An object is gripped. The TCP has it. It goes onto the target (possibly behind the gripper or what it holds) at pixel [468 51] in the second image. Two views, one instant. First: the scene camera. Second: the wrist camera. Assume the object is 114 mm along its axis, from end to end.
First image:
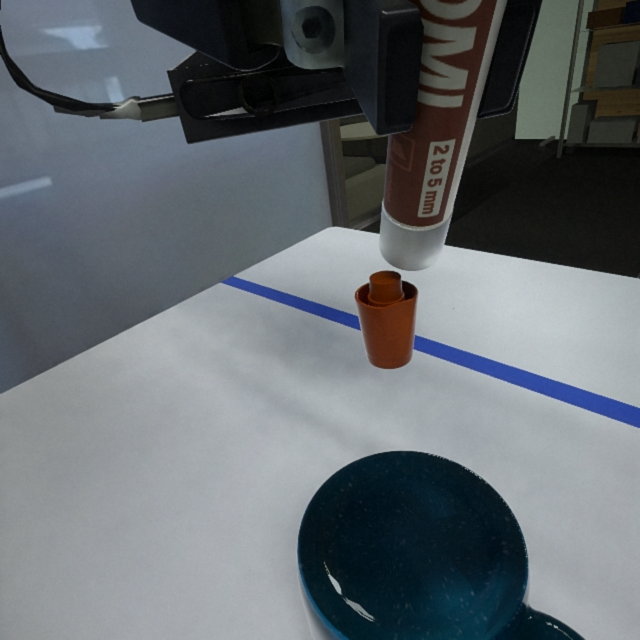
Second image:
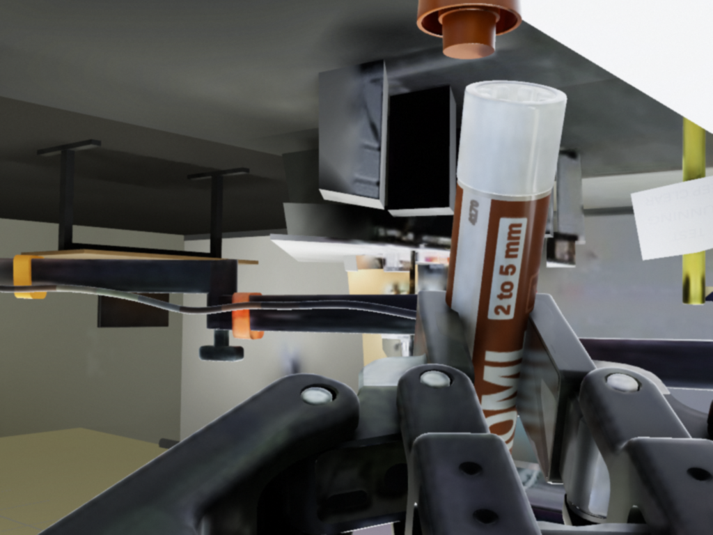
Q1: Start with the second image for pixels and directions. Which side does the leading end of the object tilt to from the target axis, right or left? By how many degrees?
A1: 6° right
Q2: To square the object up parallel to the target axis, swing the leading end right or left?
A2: Left
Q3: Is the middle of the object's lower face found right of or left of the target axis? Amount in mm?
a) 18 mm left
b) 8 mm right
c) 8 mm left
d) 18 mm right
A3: b
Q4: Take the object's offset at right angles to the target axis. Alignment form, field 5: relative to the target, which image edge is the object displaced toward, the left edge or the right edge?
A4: Right edge
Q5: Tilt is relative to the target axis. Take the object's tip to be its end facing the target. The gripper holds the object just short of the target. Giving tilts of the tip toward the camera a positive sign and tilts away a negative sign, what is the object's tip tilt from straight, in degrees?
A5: +27°
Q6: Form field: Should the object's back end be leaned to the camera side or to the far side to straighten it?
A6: The back end should be leaned 27° to the camera side.
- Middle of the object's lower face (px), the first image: (410, 246)
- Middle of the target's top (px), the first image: (385, 277)
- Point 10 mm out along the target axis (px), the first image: (383, 244)
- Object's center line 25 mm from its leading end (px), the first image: (422, 177)
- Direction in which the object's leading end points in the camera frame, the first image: [0.06, 0.52, 0.85]
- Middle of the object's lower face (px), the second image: (515, 91)
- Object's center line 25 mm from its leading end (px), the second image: (499, 222)
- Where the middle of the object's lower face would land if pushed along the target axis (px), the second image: (515, 49)
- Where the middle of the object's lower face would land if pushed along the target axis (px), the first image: (410, 270)
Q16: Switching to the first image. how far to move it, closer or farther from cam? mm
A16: closer, 4 mm
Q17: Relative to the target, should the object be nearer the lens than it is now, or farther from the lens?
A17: Nearer
